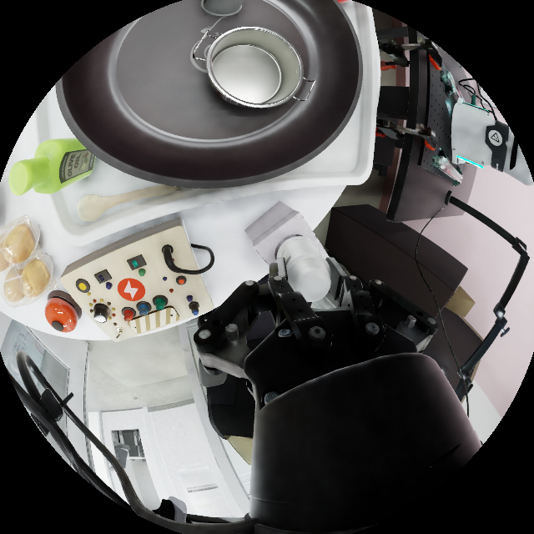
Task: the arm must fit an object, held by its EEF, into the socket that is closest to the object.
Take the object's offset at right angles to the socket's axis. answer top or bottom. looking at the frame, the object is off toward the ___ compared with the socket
top
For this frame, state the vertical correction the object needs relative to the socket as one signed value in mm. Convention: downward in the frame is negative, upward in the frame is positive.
-4.2 mm
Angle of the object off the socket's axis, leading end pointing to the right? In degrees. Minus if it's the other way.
6
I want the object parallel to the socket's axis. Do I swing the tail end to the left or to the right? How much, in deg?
6° right
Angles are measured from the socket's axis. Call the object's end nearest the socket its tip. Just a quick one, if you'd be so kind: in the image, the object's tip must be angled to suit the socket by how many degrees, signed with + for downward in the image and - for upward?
-2°
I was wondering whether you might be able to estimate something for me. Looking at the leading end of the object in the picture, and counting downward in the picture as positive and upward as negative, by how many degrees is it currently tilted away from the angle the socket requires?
+2°
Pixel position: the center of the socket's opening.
(294, 254)
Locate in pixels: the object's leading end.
(298, 257)
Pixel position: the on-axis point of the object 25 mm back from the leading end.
(302, 265)
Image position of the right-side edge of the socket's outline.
(313, 253)
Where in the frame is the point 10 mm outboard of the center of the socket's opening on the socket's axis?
(296, 256)
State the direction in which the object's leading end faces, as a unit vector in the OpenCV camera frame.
[0.00, -0.34, 0.94]
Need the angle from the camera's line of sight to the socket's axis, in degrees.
23
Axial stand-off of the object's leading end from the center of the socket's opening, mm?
Hard to tell from this far: roughly 9 to 33 mm. A closer look would settle it.
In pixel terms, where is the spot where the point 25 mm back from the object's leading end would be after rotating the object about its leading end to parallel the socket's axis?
(305, 266)
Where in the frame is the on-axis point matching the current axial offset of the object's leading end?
(300, 261)
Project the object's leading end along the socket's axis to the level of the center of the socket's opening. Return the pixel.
(292, 250)
